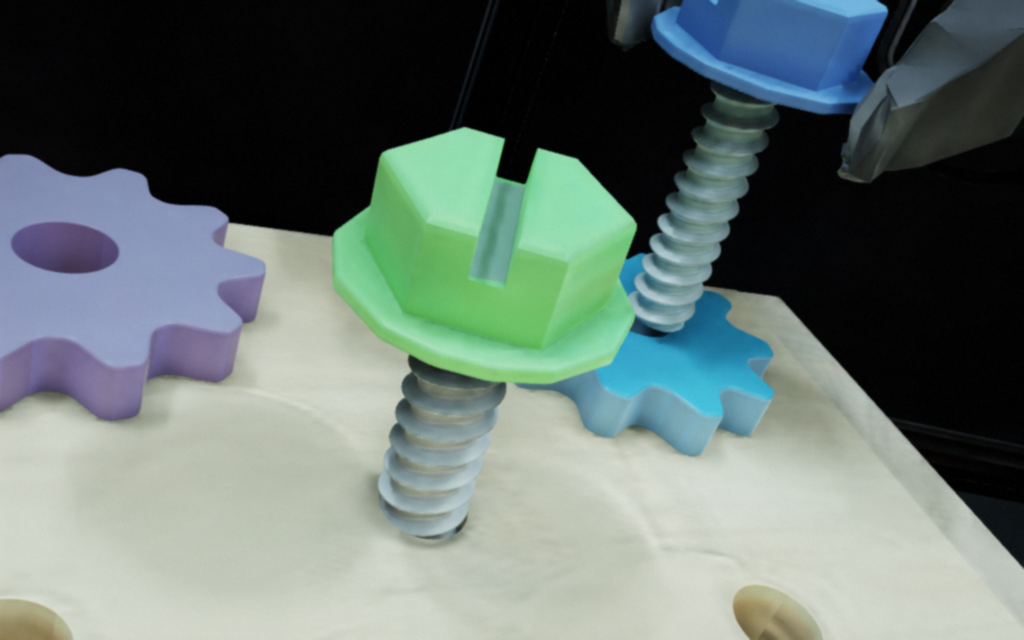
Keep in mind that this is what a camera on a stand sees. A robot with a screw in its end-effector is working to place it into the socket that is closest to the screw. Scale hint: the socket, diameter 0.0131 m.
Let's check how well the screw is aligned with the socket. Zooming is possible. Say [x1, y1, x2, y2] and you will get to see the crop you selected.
[540, 20, 910, 390]
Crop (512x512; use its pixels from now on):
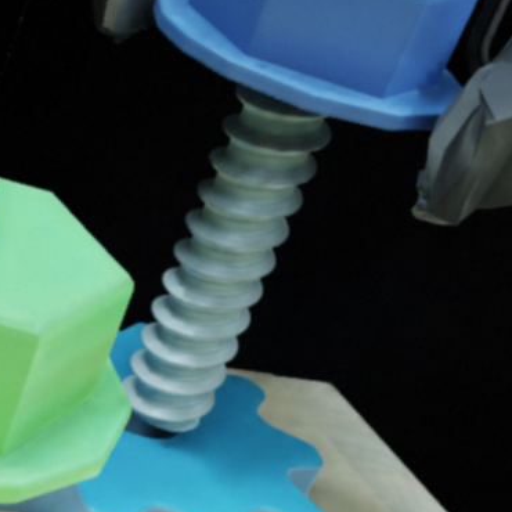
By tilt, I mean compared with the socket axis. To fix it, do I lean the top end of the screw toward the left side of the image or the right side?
Right side
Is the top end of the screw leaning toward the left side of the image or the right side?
Left side
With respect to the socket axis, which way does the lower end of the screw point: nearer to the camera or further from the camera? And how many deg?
4 degrees further
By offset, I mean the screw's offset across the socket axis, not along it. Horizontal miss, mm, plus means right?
3 mm
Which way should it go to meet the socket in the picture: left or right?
Left
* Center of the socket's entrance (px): x=133, y=407
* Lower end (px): x=157, y=408
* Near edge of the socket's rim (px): x=122, y=428
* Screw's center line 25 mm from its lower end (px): x=227, y=236
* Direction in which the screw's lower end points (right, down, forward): [-0.25, 0.80, 0.55]
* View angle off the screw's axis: 59 degrees
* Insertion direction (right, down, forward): [-0.31, 0.81, 0.49]
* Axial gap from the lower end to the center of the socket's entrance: 2 mm
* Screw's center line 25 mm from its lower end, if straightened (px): x=239, y=234
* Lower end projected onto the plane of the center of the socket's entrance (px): x=152, y=419
